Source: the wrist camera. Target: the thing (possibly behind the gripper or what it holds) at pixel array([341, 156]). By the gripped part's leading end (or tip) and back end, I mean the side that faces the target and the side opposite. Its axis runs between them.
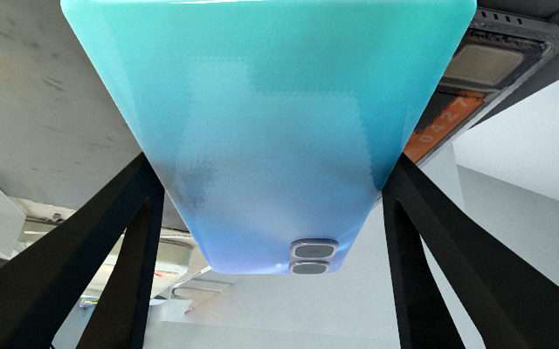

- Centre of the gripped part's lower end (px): (274,206)
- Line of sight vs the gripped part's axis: 63 degrees
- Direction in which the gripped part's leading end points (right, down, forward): [0.00, -0.85, 0.53]
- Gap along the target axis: 23 mm
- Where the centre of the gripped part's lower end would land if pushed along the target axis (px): (278,153)

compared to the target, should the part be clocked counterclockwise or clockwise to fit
clockwise

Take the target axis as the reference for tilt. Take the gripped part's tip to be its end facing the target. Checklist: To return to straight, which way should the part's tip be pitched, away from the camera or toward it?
The tip should be pitched 6° toward the camera.

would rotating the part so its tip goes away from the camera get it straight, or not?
no

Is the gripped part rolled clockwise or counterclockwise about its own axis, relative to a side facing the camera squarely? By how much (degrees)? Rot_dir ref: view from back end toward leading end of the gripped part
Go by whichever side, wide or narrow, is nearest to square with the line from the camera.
Counterclockwise, 1 degree

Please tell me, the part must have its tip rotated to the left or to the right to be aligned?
To the right.

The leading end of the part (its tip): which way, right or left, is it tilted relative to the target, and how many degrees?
Left, 4°
